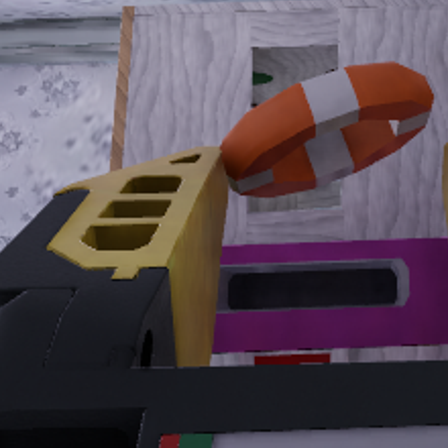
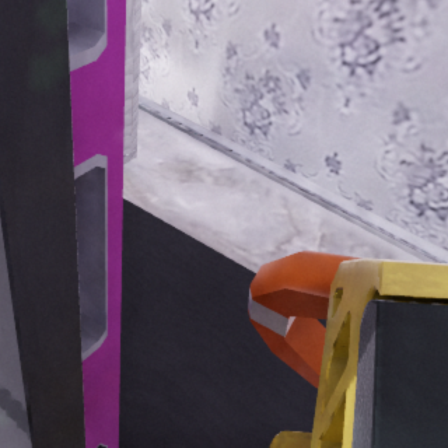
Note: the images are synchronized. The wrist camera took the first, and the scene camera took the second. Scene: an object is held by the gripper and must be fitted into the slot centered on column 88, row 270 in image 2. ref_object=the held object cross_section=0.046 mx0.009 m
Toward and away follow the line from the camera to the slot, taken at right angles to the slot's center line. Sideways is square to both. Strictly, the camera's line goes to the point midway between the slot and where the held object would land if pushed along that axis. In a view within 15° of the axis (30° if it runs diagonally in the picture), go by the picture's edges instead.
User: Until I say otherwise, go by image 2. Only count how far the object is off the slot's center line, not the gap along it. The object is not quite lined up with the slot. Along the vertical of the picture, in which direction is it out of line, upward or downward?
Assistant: Upward

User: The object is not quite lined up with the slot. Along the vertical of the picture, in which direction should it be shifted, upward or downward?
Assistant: Downward

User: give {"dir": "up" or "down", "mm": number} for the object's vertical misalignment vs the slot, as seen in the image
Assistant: {"dir": "up", "mm": 14.7}

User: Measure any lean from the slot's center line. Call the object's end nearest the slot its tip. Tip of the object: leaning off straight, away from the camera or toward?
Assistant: Toward

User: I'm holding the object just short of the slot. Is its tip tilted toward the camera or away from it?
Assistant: Toward the camera.

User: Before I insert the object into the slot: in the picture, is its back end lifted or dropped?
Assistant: Lifted

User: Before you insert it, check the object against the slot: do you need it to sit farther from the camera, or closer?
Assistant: Closer

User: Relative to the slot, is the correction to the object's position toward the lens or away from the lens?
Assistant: Toward the lens
